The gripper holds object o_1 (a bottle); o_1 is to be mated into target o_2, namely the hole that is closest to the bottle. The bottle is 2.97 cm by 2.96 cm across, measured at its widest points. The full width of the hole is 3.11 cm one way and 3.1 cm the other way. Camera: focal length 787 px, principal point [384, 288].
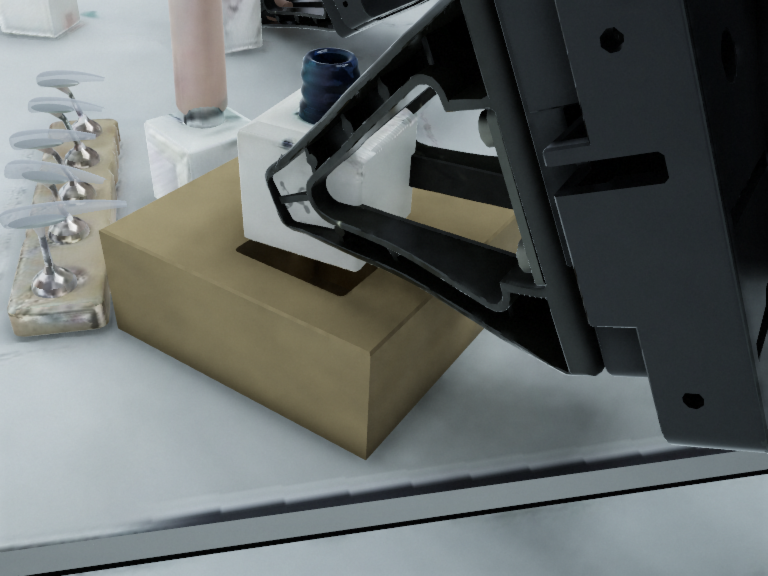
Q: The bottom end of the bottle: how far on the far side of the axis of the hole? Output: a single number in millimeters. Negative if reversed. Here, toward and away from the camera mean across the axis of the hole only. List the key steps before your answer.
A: Bottom at [330, 226], hole at [327, 242]
Gap along the axis ≈ 3.1 mm
Pushed straight in, it lands at [330, 237]
Its miss has a component of 5.5 px to the far side
Scale that way ≈ 2.27 px/mm
Offset = 5.5 / 2.27 = 2.4 mm
Final answer: 2.4

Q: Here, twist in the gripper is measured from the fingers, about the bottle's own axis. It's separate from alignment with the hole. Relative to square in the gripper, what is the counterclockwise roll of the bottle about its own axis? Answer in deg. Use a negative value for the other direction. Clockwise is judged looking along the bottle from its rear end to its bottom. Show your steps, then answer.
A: Across its bottom, its midline runs from [276, 210] to [386, 242]
Square in the fingers, that would run from [280, 207] to [382, 246]
So it's rolled about 7° counterclockwise
Final answer: 7

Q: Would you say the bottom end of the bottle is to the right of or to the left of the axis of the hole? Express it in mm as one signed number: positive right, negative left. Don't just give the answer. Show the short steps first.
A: Bottom at [330, 226], hole at [327, 242]
Gap along the axis ≈ 3.1 mm
Pushed straight in, it lands at [330, 237]
Its miss has a component of 2.8 px right
Scale that way ≈ 4.21 px/mm
Offset = 2.8 / 4.21 = 0.7 mm
Final answer: 0.7

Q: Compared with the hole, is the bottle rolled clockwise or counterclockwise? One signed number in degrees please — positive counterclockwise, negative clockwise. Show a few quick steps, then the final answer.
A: Across its bottom, its midline runs from [276, 210] to [386, 242]
Matched to the hole, that would run from [281, 207] to [382, 247]
So it's rolled about 8° counterclockwise
Final answer: 8

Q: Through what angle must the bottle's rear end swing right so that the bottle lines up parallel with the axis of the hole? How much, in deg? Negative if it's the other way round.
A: 0
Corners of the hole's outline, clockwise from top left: [233, 250], [314, 197], [417, 235], [342, 297]
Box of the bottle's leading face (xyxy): [242, 184, 412, 275]
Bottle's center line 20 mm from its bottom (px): [330, 149]
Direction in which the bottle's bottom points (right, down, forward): [-0.04, 0.80, 0.59]
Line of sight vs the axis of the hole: 57°
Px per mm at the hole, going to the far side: 2.3
